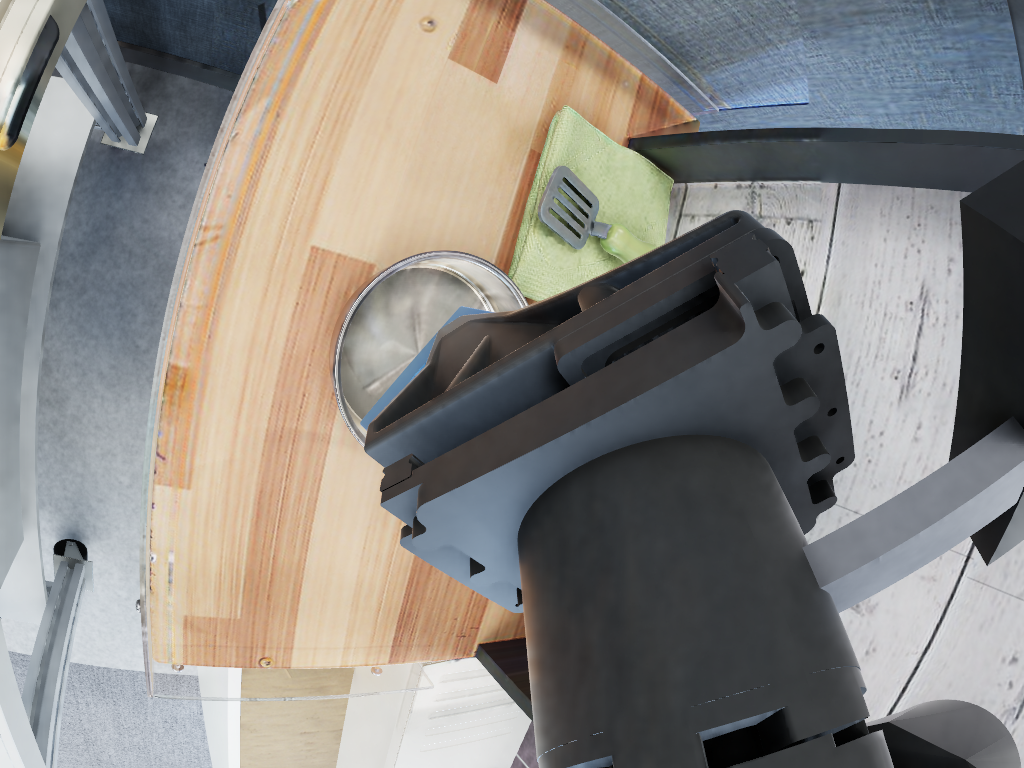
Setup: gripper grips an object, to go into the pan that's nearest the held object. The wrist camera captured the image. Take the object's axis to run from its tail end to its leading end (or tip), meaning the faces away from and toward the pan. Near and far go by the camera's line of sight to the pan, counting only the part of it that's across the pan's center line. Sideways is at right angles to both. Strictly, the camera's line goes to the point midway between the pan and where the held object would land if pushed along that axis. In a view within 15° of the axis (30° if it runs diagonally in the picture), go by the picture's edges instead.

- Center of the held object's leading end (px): (434, 386)
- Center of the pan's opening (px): (446, 365)
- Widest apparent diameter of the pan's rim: 215 px
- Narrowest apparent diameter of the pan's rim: 190 px
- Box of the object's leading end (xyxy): [358, 304, 503, 466]
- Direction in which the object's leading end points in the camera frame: [-0.56, -0.22, 0.80]
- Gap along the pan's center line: 18 mm
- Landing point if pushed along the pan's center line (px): (417, 377)
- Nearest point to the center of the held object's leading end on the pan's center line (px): (465, 374)

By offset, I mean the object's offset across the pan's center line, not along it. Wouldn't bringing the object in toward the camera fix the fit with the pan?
No

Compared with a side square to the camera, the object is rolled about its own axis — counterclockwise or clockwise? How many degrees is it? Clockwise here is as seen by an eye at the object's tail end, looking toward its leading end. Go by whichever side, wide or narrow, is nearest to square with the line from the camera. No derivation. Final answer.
15 deg clockwise

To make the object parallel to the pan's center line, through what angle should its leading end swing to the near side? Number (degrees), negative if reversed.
-1
